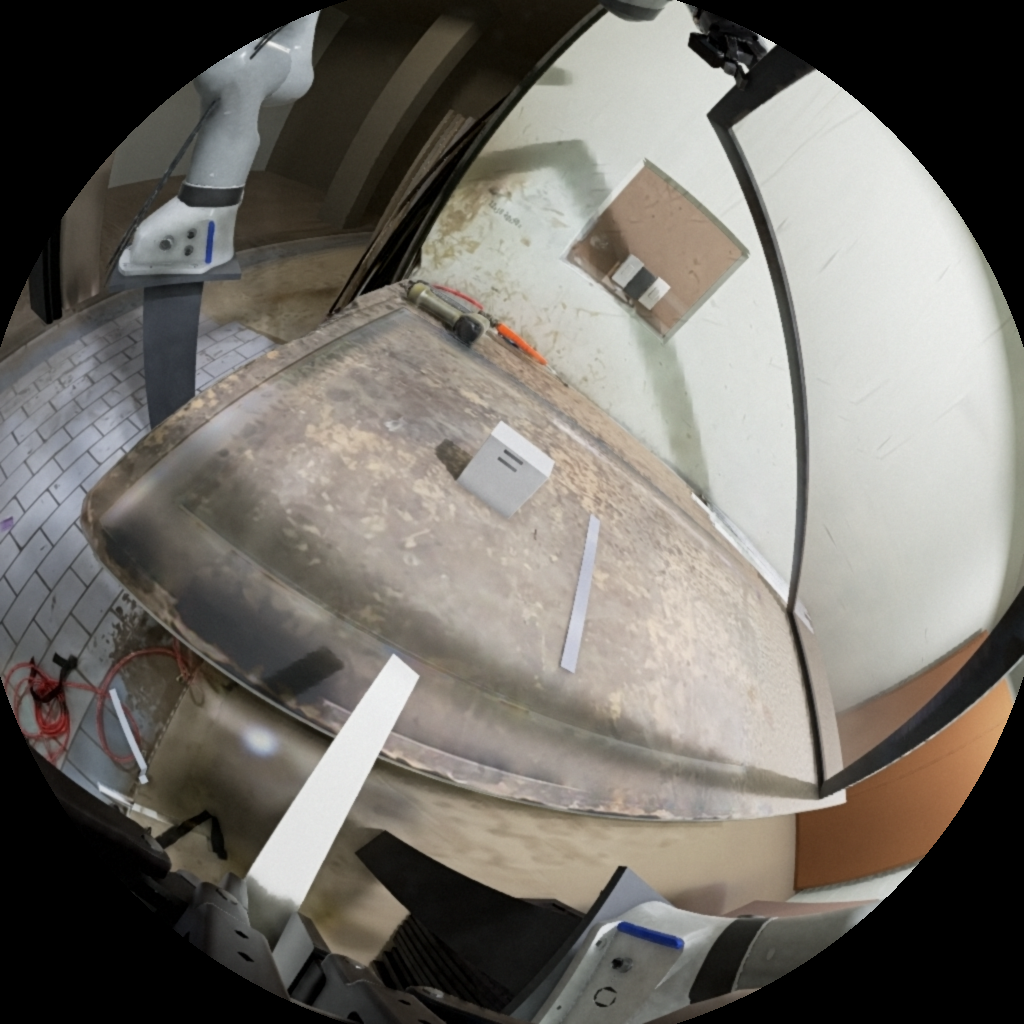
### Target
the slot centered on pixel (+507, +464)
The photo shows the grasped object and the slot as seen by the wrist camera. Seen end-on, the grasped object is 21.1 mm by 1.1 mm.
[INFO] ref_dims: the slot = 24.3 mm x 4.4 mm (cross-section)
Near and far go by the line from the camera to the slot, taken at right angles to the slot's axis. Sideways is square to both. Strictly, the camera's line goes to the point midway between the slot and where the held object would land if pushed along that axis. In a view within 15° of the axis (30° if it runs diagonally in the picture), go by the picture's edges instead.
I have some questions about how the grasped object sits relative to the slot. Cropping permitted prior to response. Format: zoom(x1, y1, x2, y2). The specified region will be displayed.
zoom(250, 340, 690, 780)
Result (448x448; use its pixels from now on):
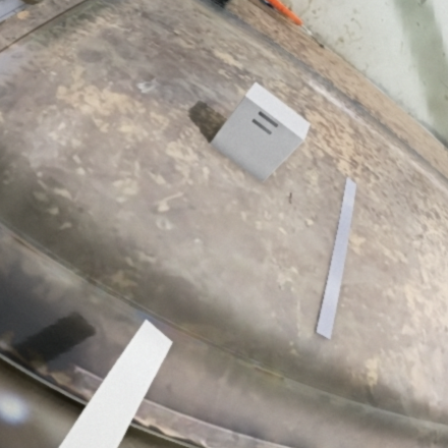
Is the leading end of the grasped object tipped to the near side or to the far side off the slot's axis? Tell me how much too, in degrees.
far side, 30 degrees
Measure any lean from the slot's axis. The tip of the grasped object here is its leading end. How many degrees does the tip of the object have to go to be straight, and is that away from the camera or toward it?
30°, toward the camera
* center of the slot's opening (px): (261, 126)
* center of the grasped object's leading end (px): (158, 331)
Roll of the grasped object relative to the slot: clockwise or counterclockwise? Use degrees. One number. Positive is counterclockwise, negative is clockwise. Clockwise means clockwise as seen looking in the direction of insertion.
-5
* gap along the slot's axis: 250.1 mm
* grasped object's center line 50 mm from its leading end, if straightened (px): (121, 403)
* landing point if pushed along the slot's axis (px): (271, 120)
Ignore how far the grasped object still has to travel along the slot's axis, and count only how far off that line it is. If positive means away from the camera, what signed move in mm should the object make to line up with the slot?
+13.2 mm
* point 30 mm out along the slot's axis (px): (253, 141)
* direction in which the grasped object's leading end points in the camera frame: [0.07, -0.17, 0.98]
